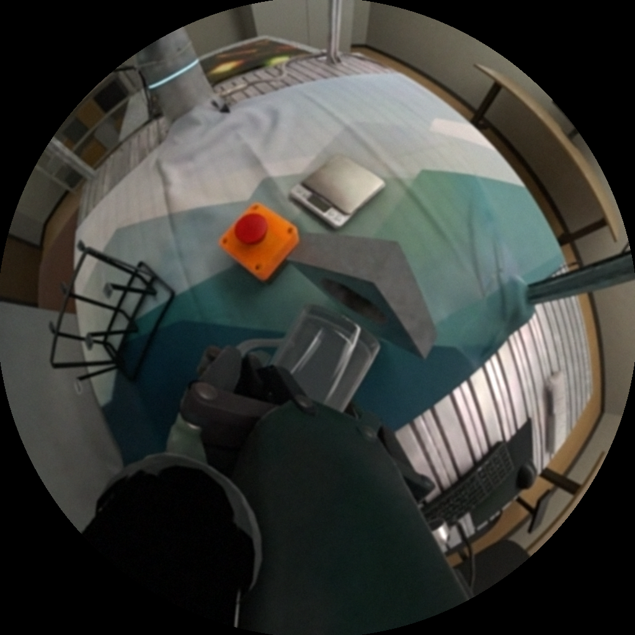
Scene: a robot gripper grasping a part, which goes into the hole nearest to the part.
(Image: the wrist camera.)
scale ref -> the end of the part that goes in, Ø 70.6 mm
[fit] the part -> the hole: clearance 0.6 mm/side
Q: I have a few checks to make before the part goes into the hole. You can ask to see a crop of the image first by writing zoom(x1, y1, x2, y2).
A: zoom(260, 220, 470, 430)
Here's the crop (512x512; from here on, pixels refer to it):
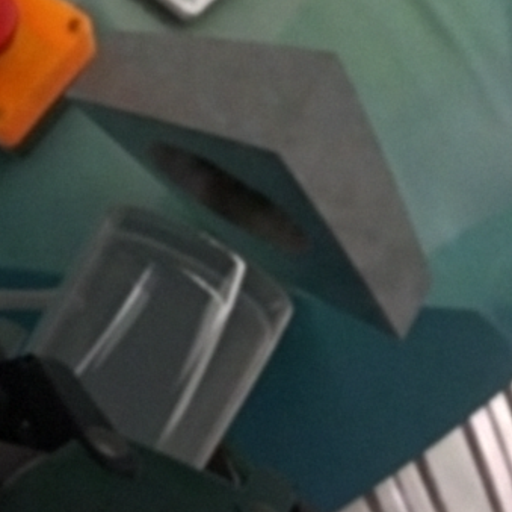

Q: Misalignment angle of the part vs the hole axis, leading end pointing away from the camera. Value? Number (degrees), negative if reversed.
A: +8

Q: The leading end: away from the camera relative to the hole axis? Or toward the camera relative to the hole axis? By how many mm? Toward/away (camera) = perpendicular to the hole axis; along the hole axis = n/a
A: Hard to tell from this view: somewhere between 24 mm toward and 13 mm toward. I'd look again from closer, or from another side.

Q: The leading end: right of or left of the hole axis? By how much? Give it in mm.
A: Right, 3 mm

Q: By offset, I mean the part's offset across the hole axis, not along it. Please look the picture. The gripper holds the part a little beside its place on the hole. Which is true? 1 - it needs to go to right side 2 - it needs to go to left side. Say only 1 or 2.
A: 2
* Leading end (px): (198, 261)
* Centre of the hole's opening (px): (226, 199)
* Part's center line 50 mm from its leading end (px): (121, 393)
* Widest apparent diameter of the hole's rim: 196 px
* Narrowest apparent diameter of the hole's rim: 44 px
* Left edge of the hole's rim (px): (144, 148)
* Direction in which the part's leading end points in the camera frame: [0.50, -0.84, 0.21]
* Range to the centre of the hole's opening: 19.9 cm
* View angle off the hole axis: 77 degrees
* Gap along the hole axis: 26 mm
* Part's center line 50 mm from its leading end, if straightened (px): (116, 387)
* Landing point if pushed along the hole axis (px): (239, 196)
